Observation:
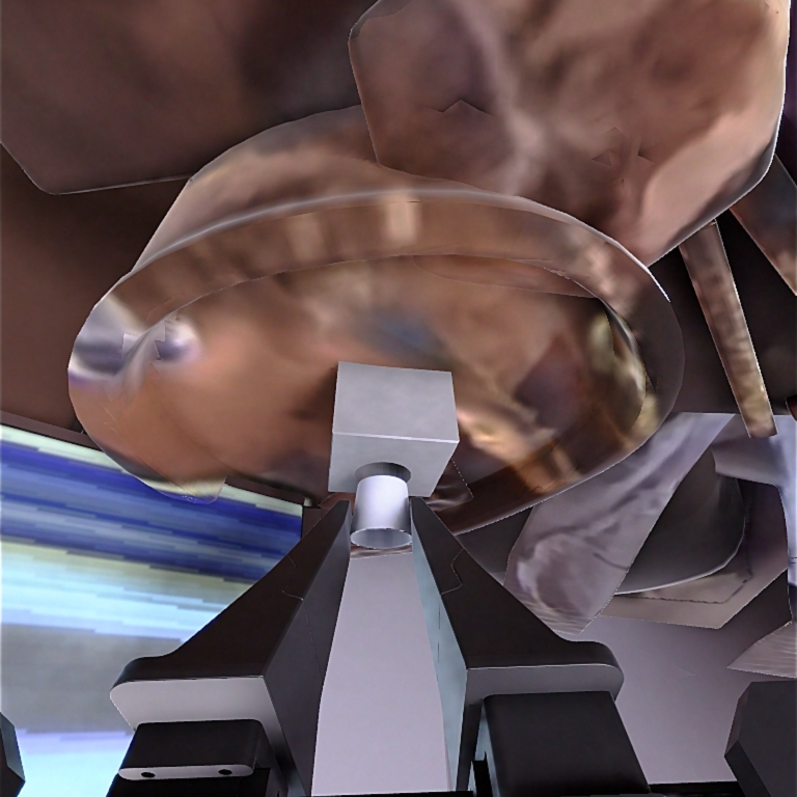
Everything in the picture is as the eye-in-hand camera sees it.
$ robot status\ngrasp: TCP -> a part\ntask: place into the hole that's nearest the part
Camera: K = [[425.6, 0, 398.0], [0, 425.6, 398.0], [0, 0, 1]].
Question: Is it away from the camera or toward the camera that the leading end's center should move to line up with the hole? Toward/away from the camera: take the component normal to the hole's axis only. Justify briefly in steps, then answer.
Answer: Leading end at x=382, y=485, hole at x=382, y=475
Gap along the axis ≈ 6.1 mm
Pushed straight in, it lands at x=382, y=470
Its miss has a component of 5.1 px toward the camera
Scale that way ≈ 1.23 px/mm
Offset = 5.1 / 1.23 = 4.1 mm
So: away
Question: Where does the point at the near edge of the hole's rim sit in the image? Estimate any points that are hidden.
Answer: x=382, y=461
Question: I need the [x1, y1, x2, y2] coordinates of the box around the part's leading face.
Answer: [357, 474, 407, 495]
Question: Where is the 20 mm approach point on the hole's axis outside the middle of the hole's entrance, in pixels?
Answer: x=382, y=527
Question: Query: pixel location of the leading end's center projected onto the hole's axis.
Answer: x=382, y=490
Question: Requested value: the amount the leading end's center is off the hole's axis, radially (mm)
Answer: 4.2
